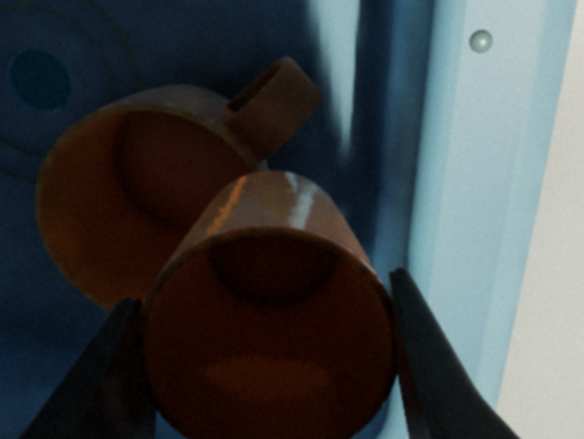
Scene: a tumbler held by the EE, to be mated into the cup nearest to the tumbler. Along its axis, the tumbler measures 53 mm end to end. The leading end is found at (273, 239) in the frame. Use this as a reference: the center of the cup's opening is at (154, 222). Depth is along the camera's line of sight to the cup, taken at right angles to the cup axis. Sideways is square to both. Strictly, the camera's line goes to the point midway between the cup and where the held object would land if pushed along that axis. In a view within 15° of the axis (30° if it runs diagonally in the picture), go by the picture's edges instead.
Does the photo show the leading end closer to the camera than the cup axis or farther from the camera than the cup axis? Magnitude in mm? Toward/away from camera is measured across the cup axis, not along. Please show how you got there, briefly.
Leading end at (273, 239), cup at (154, 222)
Gap along the axis ≈ 22.8 mm
Pushed straight in, it lands at (282, 196)
Its miss has a component of 69.6 px closer to the camera
Scale that way ≈ 3.81 px/mm
Offset = 69.6 / 3.81 = 18.3 mm
Answer: Closer, 18.3 mm
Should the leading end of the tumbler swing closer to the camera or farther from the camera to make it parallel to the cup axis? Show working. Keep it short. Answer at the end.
Leading end at (273, 239)
50 mm back along its center line: (268, 346)
If it were straight, that would be at (243, 376)
The difference has a component of 35.2 px closer to the camera
At about 5.27 px/mm, that's 35.2 / 5.27 = 6.7 mm
Its back end leans asin(6.7 / 50) = 8° that way, so its leading end points farther from the camera
Answer: Closer
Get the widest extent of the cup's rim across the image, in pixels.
233 px
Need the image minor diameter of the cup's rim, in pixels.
201 px
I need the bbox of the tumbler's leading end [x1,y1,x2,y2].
[200, 168, 344, 304]
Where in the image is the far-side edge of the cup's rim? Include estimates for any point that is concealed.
(124, 312)
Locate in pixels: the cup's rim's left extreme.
(43, 181)
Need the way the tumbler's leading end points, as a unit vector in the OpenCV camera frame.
[-0.02, -0.40, 0.92]
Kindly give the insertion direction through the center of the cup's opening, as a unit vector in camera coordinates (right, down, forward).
[0.07, -0.50, 0.87]
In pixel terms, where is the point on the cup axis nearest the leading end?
(132, 266)
